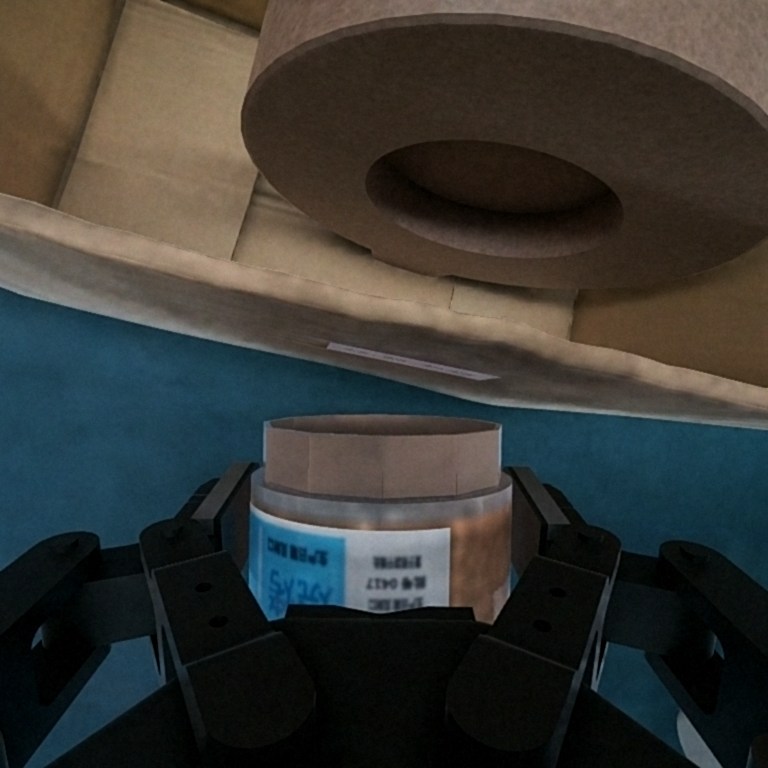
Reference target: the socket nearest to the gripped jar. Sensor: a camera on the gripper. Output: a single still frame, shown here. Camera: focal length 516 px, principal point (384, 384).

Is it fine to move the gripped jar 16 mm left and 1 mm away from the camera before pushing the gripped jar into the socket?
No. That move goes the wrong way. Swing the gripped jar's back end 11° left and 5° towards the camera, pivoting on its leading end. Shift the gripped jar 16 mm right and 1 mm away from the camera. Then guide it straight in.
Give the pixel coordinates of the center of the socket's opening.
(487, 211)
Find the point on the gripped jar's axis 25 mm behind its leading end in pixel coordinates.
(381, 514)
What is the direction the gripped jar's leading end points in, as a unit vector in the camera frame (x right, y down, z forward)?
[0.02, -1.00, -0.01]
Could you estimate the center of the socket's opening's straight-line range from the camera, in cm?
15.3 cm
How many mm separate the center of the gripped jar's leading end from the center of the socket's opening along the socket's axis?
63 mm
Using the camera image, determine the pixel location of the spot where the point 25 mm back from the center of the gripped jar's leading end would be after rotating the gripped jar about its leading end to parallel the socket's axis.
(362, 513)
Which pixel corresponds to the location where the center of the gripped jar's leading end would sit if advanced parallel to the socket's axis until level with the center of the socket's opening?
(432, 199)
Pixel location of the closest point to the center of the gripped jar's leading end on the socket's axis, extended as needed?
(439, 434)
